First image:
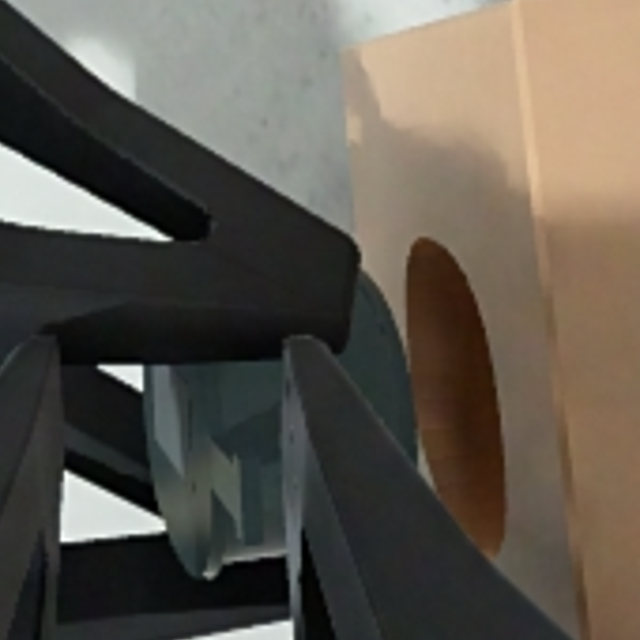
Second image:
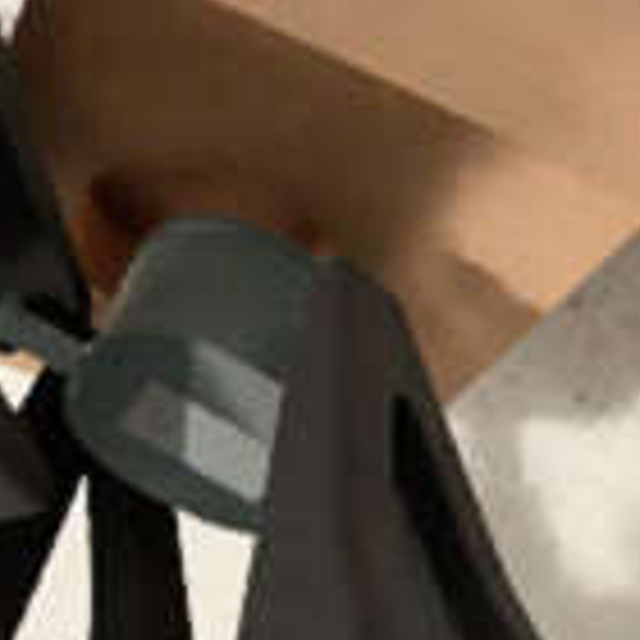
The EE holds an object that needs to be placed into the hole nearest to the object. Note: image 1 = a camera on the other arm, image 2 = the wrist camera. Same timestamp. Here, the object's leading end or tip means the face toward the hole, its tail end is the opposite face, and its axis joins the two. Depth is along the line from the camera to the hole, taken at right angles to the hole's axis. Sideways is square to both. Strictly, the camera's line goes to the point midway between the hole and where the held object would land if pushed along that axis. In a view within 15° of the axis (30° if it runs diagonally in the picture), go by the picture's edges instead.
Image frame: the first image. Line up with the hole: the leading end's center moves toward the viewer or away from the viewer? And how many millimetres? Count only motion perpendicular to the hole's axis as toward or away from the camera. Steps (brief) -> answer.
The first image: leading end at (354, 392), hole at (448, 386)
The second image: leading end at (252, 317), hole at (197, 255)
Let g be the gap along the axis, d the offset away from the first image's camera, and s the offset downward in the first image
s ≈ -0.1 mm
In the first image it looks 9.9 mm out along the axis: 0.97 g + 0.24 d = 9.9
In the second image it looks 8.0 mm across the axis (right is positive): 1.0 d + 0.05 s = 8.0
Solving: g = 8.2 mm, d = 8.0 mm
=> Toward, 8.0 mm
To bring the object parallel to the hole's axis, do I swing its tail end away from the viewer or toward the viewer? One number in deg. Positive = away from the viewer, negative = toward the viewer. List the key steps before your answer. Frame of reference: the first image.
If it were straight, the object would be seen about 80° from end-on
It's seen about 71° from end-on
Its tail end leans 80 - 71 = 9° toward the viewer, so its leading end points away from the viewer
=> 9
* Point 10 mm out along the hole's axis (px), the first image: (351, 394)
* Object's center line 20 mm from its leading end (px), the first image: (173, 412)
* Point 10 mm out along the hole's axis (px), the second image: (186, 313)
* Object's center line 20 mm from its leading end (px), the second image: (206, 440)
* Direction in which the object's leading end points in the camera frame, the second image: [0.29, -0.64, 0.71]
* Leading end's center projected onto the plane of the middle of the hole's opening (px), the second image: (258, 270)
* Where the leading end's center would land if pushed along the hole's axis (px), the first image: (430, 387)
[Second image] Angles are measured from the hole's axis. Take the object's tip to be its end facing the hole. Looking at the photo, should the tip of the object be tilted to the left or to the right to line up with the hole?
To the left.
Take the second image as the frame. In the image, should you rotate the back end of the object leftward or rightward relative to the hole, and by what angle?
Rightward, 9°
